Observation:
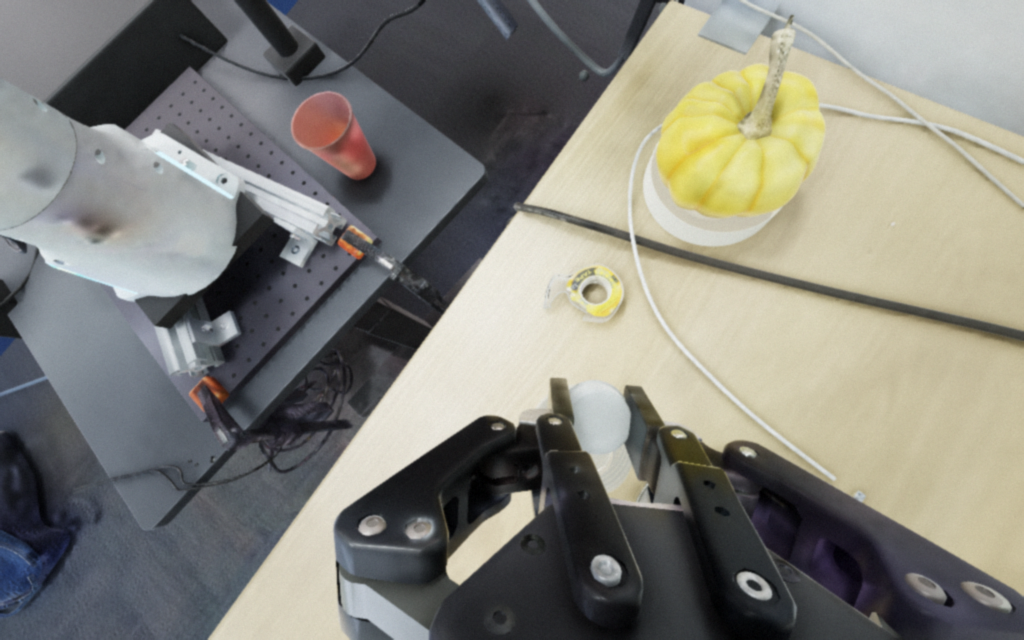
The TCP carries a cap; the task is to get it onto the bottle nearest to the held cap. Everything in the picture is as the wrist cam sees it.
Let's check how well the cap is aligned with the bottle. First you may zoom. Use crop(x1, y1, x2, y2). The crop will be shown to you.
crop(490, 330, 710, 550)
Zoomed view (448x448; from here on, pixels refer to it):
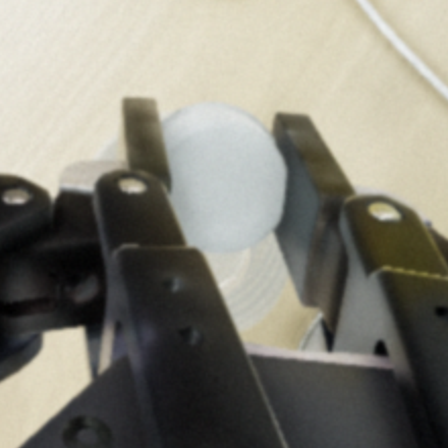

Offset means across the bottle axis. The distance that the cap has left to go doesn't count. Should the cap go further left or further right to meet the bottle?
left

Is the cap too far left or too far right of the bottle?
right

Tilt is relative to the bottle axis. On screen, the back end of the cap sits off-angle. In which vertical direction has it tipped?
Down

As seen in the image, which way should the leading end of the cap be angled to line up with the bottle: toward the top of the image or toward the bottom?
bottom

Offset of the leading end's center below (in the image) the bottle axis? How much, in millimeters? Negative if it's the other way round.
-17.3

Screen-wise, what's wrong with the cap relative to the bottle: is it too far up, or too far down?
It's too far up on the screen.

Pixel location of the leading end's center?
(211, 170)

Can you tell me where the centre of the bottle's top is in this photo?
(192, 240)

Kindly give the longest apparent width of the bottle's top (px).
113 px

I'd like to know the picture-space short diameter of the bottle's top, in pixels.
106 px

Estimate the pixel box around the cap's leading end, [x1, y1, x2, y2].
[141, 101, 281, 237]

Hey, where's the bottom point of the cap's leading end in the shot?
(211, 238)

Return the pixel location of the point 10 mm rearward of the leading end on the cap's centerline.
(219, 184)

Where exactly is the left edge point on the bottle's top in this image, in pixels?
(138, 239)

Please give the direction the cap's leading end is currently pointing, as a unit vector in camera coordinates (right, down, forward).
[0.06, -0.05, 1.00]

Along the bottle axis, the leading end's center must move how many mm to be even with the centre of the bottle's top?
Can't tell exactly from nearly end-on: probably 12 to 32 mm. A side view would settle it.

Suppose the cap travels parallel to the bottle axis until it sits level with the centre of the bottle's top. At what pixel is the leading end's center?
(204, 165)

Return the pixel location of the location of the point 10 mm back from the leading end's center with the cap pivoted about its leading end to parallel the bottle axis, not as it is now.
(214, 172)

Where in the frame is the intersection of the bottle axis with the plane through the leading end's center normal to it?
(197, 255)
